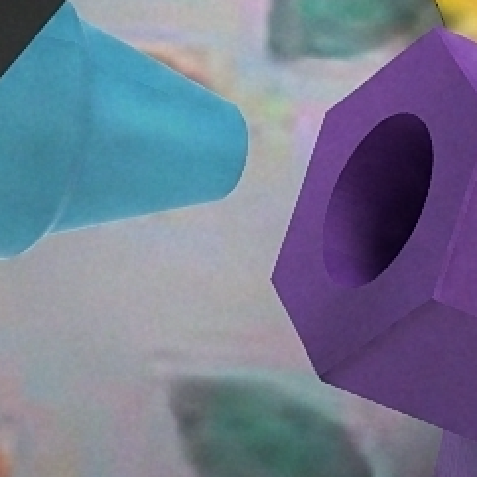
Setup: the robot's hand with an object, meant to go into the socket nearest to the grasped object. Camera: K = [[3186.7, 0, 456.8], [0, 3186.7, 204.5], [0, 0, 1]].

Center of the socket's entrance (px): (376, 200)
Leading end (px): (230, 152)
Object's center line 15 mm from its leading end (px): (110, 134)
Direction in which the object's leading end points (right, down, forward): [0.87, 0.13, 0.48]
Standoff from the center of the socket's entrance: 21.5 mm
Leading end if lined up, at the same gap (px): (227, 136)
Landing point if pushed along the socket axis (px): (380, 216)
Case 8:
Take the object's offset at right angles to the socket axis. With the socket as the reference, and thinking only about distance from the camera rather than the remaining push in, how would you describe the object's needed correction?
Further from the camera
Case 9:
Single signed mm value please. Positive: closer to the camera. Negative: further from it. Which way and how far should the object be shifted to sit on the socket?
-2.3
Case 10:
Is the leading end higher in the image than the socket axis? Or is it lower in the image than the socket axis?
Lower
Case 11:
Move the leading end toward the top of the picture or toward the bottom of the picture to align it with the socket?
Up
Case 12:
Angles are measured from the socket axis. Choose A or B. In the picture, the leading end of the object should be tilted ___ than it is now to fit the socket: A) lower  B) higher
A
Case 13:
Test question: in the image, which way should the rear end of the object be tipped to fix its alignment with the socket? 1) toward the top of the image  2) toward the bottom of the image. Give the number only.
1
